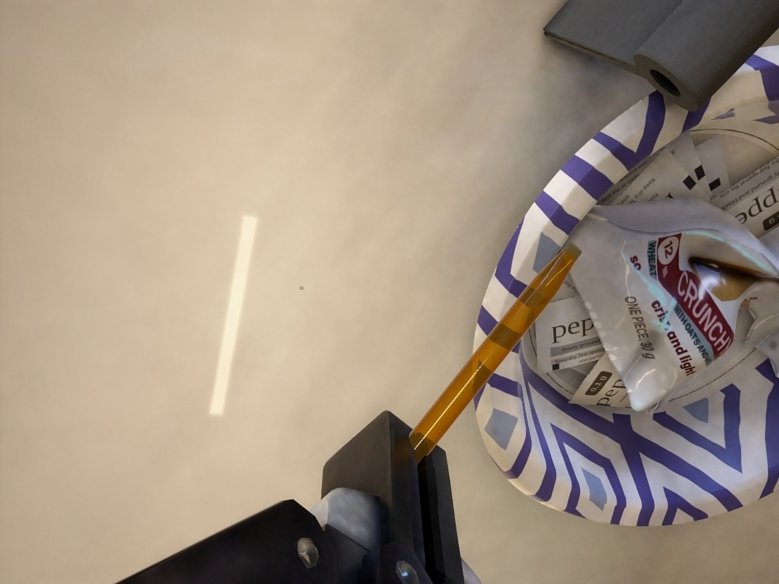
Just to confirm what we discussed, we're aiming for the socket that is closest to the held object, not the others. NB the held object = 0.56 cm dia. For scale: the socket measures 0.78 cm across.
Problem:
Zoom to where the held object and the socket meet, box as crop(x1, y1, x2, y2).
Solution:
crop(390, 40, 740, 390)
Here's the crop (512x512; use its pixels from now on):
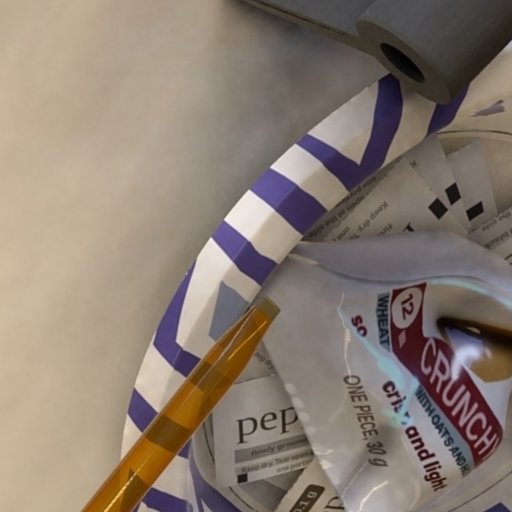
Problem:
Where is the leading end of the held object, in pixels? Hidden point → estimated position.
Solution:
(272, 302)
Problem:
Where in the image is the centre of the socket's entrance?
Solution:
(402, 62)
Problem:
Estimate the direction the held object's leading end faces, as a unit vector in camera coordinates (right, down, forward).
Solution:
[0.62, -0.78, 0.00]
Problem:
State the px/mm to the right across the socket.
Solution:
7.5
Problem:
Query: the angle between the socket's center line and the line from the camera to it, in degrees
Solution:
76
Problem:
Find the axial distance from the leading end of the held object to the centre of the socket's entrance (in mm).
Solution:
34.6
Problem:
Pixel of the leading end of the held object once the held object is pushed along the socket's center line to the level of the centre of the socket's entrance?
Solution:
(459, 112)
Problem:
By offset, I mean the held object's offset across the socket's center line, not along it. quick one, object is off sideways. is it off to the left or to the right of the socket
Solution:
to the right
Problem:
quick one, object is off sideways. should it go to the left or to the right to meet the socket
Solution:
to the left
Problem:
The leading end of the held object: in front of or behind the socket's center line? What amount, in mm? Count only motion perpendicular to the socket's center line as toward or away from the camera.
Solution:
0.1 mm in front
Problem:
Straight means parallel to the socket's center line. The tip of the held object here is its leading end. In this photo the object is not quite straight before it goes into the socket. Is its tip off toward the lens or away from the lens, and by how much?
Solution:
Away from the lens, 12°
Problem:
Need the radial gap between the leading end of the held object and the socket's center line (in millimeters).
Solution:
10.0
